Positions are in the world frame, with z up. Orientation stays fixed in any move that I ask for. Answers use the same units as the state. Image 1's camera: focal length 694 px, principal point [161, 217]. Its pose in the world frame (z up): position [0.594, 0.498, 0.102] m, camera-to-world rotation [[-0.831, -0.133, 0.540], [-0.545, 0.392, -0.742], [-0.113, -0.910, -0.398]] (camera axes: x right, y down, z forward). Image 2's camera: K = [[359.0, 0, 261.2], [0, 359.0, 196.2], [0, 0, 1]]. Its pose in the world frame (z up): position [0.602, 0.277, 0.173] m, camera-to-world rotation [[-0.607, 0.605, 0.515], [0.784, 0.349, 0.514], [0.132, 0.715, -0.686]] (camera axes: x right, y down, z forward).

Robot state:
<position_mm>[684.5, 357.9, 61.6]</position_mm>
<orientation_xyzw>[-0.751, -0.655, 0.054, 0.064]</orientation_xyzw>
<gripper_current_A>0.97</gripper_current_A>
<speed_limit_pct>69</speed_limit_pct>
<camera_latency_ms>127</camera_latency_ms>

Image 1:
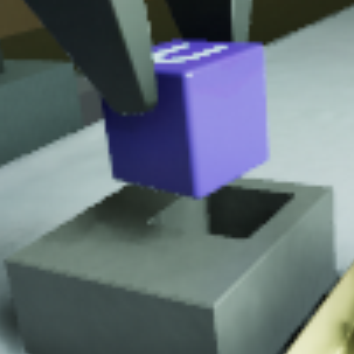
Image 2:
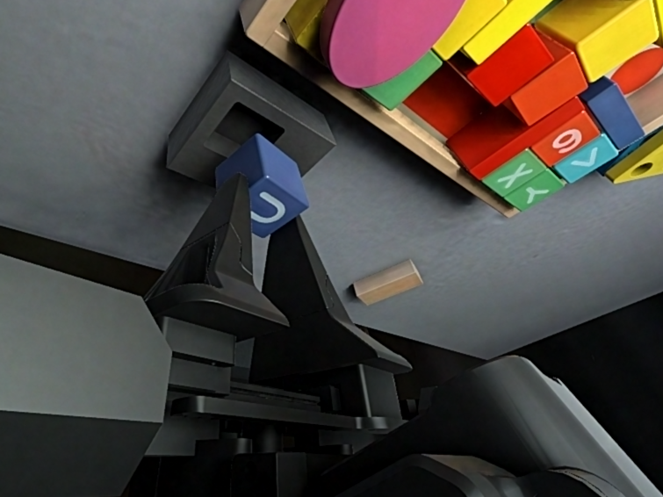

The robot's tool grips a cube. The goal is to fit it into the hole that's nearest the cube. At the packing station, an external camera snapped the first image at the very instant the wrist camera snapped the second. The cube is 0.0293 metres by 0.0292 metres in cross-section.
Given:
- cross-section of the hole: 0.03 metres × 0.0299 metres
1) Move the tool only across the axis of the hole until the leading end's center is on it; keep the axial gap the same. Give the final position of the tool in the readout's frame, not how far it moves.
[681.1, 349.9, 61.6]
